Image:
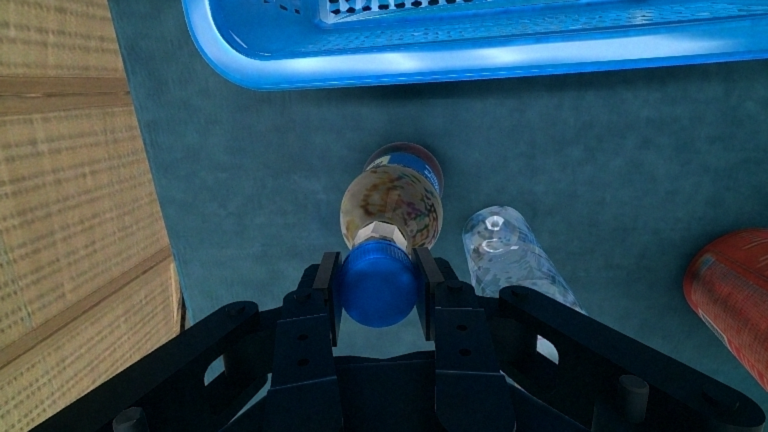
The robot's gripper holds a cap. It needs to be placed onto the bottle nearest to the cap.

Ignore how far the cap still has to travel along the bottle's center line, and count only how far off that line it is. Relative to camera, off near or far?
Far
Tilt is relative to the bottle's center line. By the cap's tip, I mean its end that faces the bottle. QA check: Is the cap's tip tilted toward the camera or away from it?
The tip is tilted 8° away from the camera.
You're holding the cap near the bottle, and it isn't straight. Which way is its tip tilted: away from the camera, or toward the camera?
away
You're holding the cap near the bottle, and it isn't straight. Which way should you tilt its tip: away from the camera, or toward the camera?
toward
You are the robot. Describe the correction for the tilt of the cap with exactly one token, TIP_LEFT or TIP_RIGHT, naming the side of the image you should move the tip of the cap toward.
TIP_RIGHT
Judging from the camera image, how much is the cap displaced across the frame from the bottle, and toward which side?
2.6 mm toward the right
